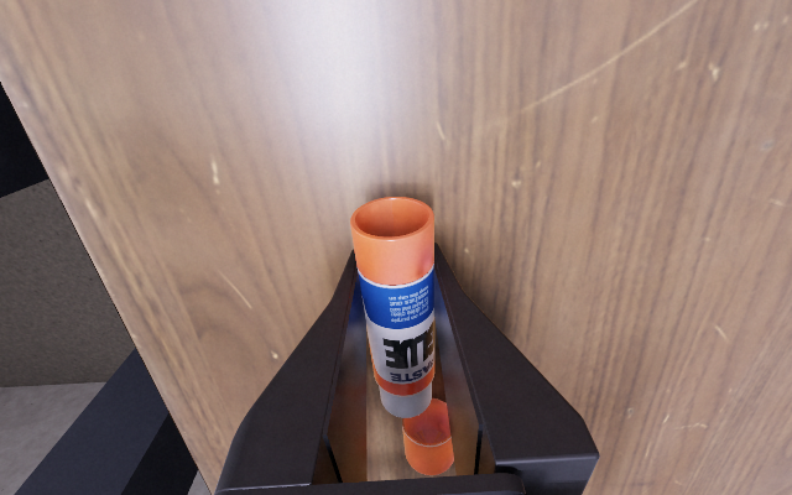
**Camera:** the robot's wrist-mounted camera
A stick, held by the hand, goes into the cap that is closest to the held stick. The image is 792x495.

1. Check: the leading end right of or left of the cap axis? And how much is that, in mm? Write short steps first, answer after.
Leading end at (406,393), cap at (429,419)
Gap along the axis ≈ 23.1 mm
Pushed straight in, it lands at (408,425)
Its miss has a component of 20.8 px left
Scale that way ≈ 2.0 px/mm
Offset = 20.8 / 2.0 = 10.4 mm
So: Left, 10.4 mm

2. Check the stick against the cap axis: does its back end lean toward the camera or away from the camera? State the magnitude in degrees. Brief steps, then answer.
Leading end at (406,393)
50 mm back along its center line: (400,319)
If it were straight, that would be at (399,307)
The difference has a component of 10.5 px toward the camera
At about 1.58 px/mm, that's 10.5 / 1.58 = 6.6 mm
Its back end leans asin(6.6 / 50) = 8° that way, so its leading end points away from the camera
So: Toward, 8°

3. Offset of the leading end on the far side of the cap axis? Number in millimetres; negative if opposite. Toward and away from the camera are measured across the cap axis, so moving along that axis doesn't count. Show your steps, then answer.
Leading end at (406,393), cap at (429,419)
Gap along the axis ≈ 23.1 mm
Pushed straight in, it lands at (408,425)
Its miss has a component of 5.1 px toward the camera
Scale that way ≈ 1.78 px/mm
Offset = 5.1 / 1.78 = 2.9 mm
So: -2.9
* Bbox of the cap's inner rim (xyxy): [404, 399, 454, 443]
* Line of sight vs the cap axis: 37°
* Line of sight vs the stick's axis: 33°
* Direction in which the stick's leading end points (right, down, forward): [0.06, 0.81, 0.58]
